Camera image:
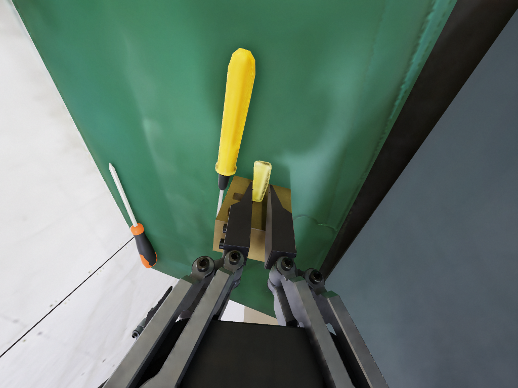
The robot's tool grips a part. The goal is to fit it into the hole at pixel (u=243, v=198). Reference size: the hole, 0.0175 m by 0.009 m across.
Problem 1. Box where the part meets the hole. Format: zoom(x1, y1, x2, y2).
zoom(200, 120, 300, 220)
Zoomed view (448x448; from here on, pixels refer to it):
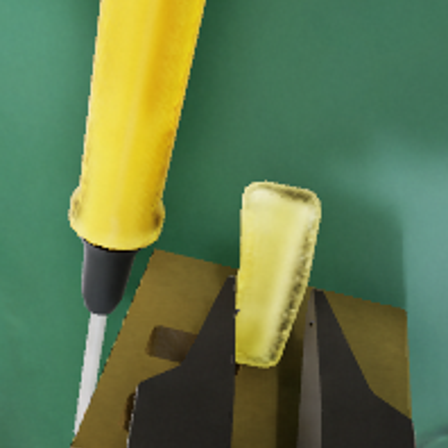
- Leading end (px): (247, 359)
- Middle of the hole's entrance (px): (195, 350)
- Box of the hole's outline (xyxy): [143, 324, 245, 377]
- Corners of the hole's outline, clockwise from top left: (154, 324), (245, 345), (238, 377), (143, 354)
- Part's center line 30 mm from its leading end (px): (283, 218)
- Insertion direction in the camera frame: [-0.21, 0.76, 0.61]
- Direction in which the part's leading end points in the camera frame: [-0.21, 0.76, 0.61]
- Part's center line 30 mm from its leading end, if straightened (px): (283, 218)
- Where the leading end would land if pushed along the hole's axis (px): (246, 363)

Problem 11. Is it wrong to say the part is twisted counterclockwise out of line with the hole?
No

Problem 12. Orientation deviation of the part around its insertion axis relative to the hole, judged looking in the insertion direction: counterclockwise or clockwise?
counterclockwise

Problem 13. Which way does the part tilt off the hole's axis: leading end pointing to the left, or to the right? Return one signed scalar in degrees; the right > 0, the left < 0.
0

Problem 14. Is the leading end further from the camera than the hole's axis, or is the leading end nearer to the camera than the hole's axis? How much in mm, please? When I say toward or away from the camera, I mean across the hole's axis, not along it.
Nearer, 0.4 mm

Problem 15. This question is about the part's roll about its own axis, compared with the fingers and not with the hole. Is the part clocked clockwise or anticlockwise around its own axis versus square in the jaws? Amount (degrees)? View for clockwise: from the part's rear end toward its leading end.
Anticlockwise, 3°
